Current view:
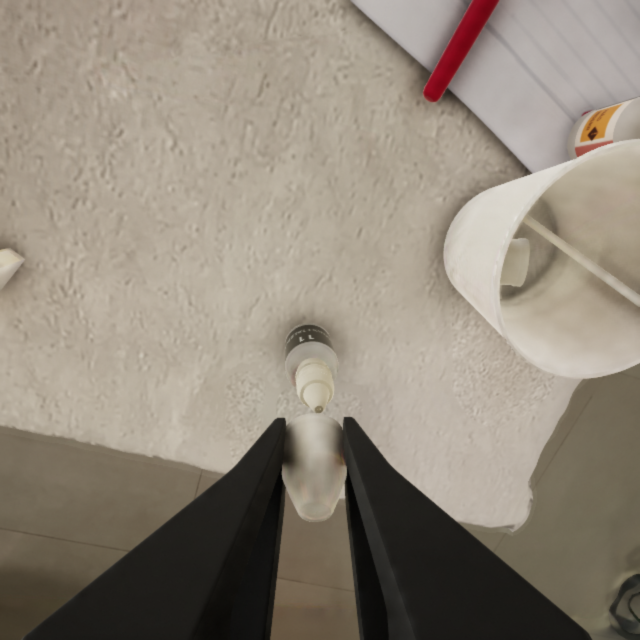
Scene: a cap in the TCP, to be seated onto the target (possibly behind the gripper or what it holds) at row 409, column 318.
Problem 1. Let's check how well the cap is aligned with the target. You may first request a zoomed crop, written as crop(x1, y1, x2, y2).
crop(230, 370, 400, 540)
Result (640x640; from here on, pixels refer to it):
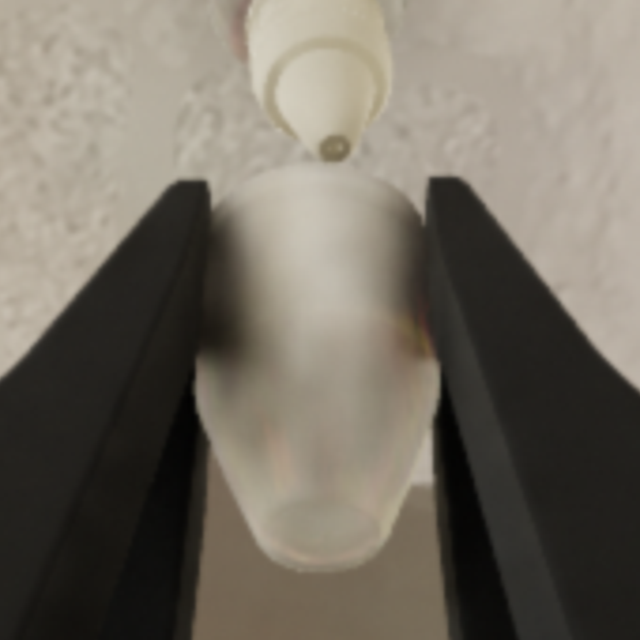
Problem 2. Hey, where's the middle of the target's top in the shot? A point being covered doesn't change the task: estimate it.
(334, 148)
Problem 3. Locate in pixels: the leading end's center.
(313, 245)
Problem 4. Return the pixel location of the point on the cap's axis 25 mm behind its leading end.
(322, 527)
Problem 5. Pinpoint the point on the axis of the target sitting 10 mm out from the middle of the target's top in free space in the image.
(342, 220)
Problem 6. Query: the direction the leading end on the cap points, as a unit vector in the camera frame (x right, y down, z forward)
[-0.04, -0.48, 0.88]
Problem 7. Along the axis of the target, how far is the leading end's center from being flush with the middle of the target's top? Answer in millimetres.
3.8 mm
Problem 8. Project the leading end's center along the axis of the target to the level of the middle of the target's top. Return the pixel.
(311, 218)
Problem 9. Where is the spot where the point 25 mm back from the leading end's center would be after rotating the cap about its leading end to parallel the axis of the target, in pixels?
(330, 481)
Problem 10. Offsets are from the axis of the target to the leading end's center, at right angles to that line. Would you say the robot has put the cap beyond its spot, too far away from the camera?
Yes
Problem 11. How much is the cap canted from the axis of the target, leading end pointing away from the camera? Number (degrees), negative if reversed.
-10
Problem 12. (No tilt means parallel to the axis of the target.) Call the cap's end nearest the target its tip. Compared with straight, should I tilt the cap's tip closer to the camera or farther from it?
Farther from the camera.
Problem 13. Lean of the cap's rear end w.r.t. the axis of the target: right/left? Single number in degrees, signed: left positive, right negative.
2
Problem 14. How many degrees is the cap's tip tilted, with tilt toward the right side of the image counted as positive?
2°
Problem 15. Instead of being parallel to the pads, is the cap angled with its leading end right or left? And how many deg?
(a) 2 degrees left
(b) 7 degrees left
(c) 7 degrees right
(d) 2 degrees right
a
